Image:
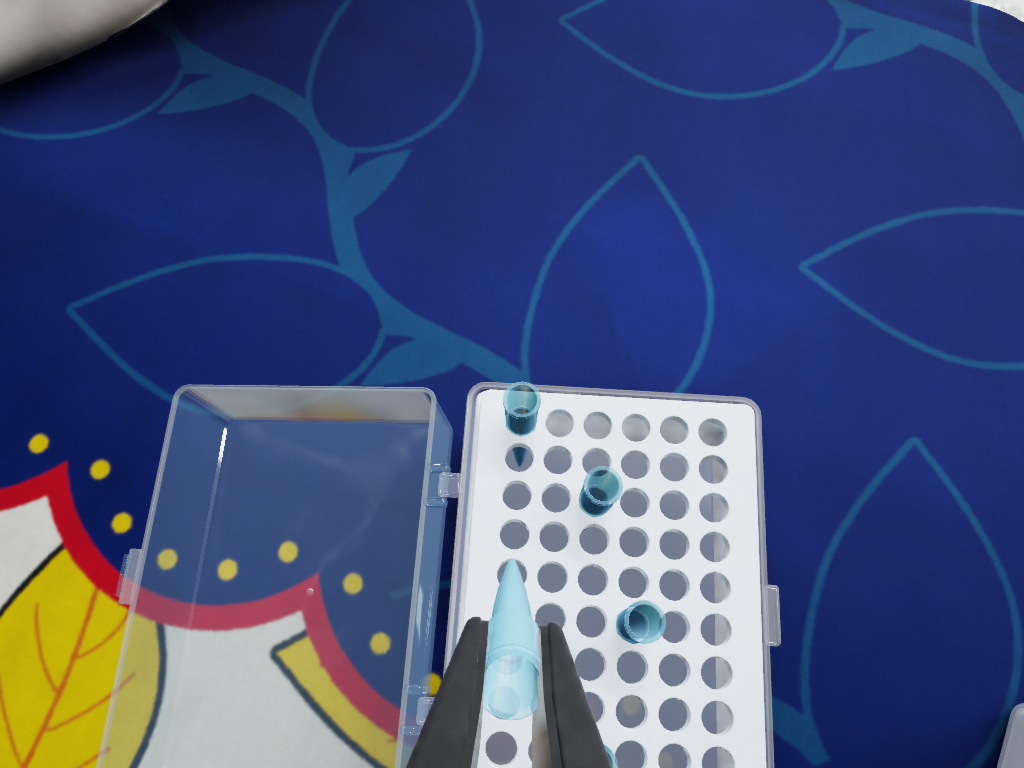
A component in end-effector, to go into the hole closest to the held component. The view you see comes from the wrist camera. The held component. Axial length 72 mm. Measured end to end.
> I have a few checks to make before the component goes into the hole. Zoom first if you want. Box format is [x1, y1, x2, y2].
[440, 490, 580, 630]
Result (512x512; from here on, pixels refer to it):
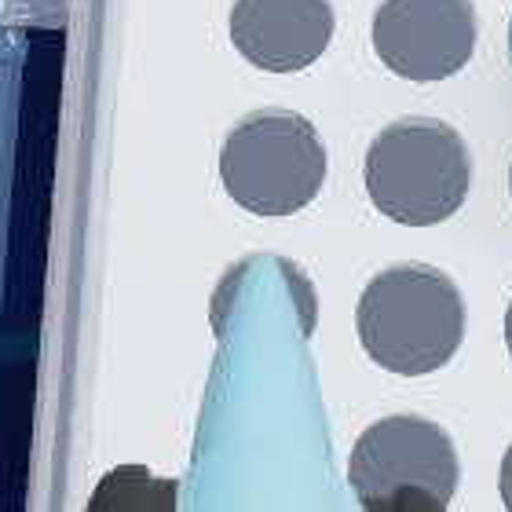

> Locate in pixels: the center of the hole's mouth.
(262, 309)

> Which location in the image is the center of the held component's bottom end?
(262, 261)

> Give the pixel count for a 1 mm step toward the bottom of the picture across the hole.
14.3

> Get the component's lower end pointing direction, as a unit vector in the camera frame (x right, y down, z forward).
[0.00, 0.00, 1.00]

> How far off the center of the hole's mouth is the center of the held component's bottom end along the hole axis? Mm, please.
Can't tell exactly when looking along the axis: about 18 to 40 mm. A look from the side would help.

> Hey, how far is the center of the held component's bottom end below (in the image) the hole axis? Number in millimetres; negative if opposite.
0.0

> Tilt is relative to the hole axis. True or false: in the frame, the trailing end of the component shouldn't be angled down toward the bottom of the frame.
True

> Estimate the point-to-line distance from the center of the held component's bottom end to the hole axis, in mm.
0.2
